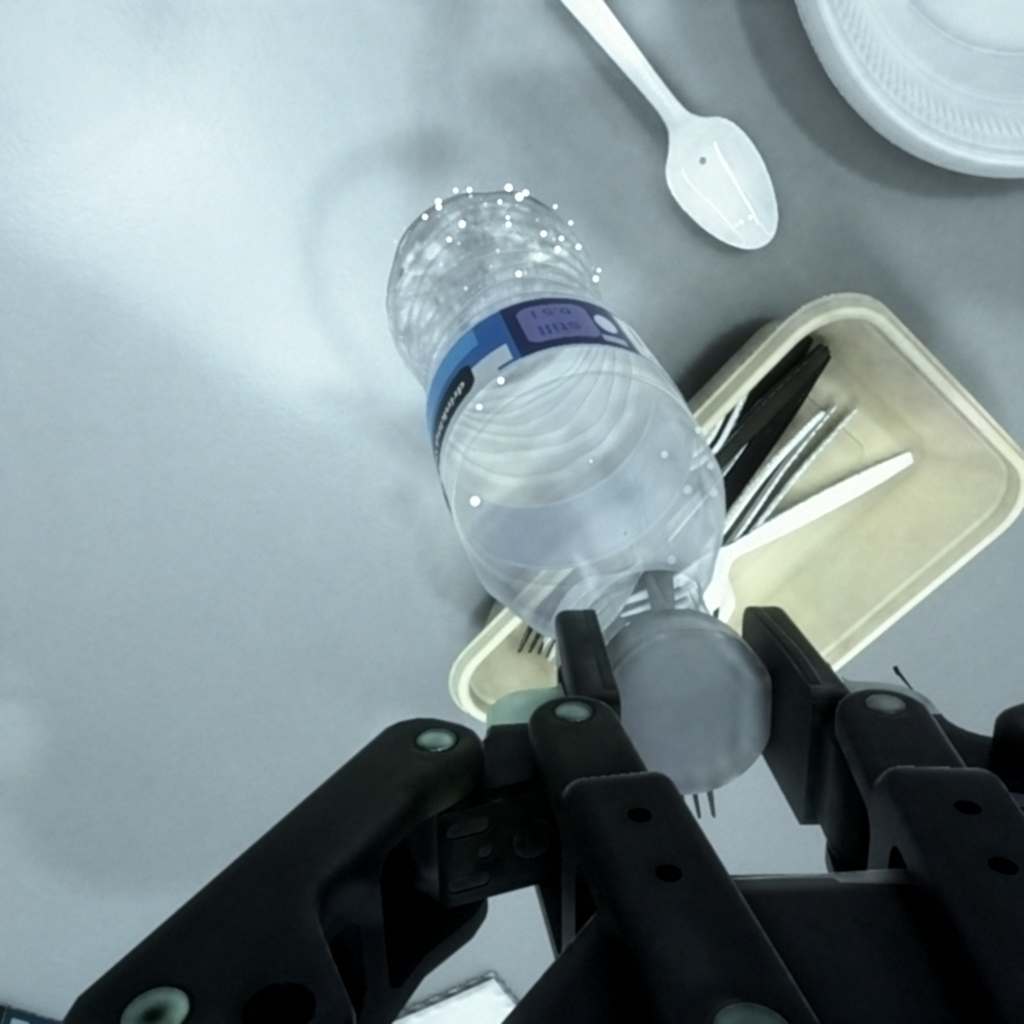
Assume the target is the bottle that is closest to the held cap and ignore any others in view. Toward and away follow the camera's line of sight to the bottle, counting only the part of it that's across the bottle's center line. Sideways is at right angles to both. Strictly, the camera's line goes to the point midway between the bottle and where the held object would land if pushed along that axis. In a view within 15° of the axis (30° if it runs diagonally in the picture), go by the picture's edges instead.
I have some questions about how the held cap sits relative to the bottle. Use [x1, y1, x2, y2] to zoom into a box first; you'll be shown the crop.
[580, 490, 850, 760]
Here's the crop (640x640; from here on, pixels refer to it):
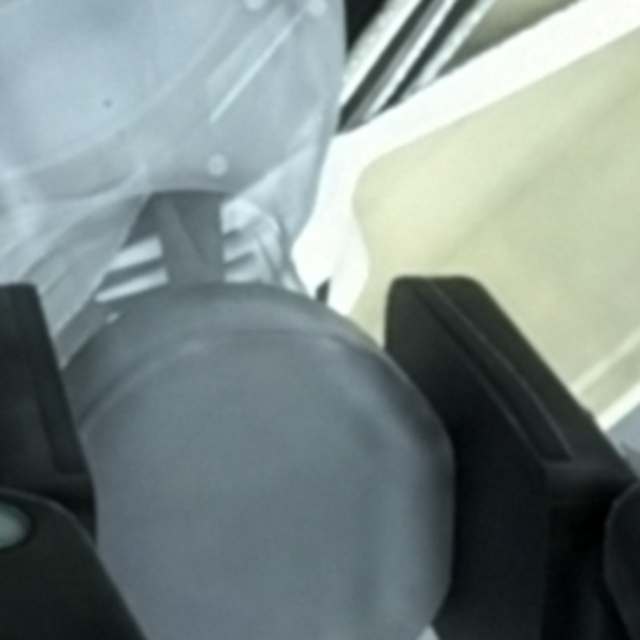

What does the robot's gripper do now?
Tilt the held cap's back end 26 degrees away from the camera, pivoting on its leading end. Then slide it straight on.
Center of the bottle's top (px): (188, 384)
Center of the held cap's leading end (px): (222, 468)
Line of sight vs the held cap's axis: 24 degrees
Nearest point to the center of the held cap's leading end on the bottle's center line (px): (227, 466)
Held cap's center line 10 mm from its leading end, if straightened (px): (270, 568)
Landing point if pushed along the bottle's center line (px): (183, 386)
